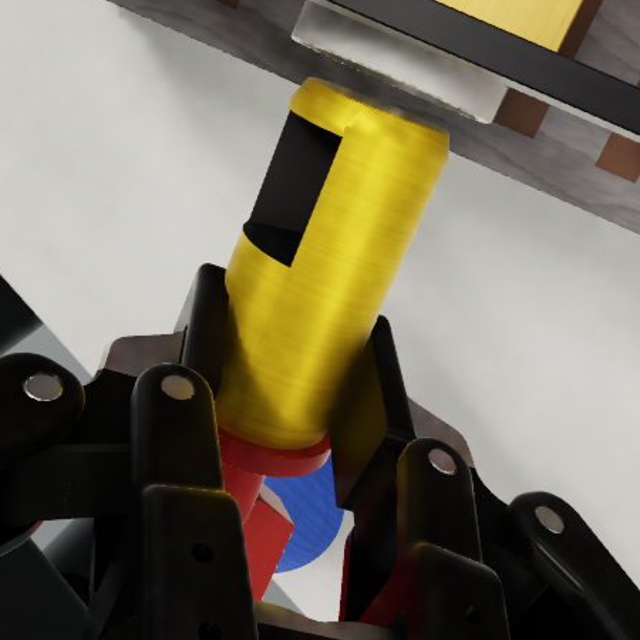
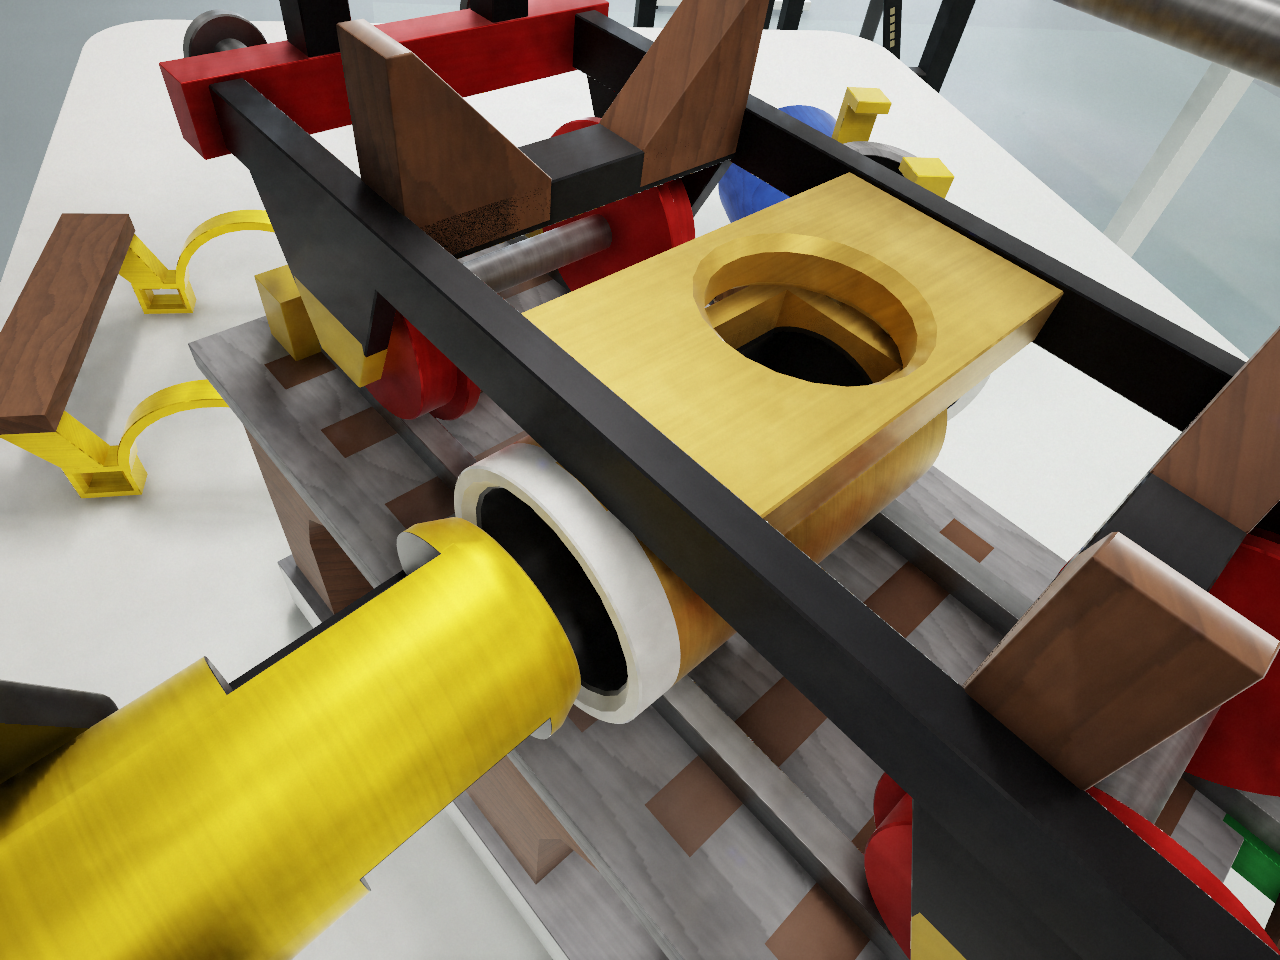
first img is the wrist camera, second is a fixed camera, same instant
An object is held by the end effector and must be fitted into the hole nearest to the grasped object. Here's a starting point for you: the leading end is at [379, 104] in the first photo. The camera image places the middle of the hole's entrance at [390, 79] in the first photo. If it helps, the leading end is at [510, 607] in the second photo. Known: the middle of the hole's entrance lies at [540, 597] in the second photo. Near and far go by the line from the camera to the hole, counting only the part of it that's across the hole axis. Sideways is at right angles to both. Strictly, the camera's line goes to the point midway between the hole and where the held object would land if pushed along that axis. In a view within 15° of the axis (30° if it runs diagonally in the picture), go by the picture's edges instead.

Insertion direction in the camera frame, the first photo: [0.39, -0.89, -0.24]
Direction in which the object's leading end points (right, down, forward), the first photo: [0.36, -0.89, -0.27]
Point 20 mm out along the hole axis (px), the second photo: [413, 684]
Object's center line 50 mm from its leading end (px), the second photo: [116, 898]
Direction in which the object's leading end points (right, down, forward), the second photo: [0.71, -0.51, 0.48]
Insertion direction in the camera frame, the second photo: [0.73, -0.47, 0.50]
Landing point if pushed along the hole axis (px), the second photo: [540, 587]
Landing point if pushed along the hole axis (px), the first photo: [390, 79]

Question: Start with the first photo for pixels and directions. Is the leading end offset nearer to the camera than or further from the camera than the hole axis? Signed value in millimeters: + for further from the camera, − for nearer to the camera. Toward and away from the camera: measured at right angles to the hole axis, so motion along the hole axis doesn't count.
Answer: -2

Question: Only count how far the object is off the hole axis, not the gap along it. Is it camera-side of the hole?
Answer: Yes.

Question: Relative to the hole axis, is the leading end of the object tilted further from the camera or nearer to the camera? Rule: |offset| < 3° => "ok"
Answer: ok

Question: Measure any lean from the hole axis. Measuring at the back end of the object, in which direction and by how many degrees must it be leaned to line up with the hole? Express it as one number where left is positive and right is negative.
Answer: +2°

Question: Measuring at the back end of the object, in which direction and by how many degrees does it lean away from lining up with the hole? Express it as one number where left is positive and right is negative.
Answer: -2°
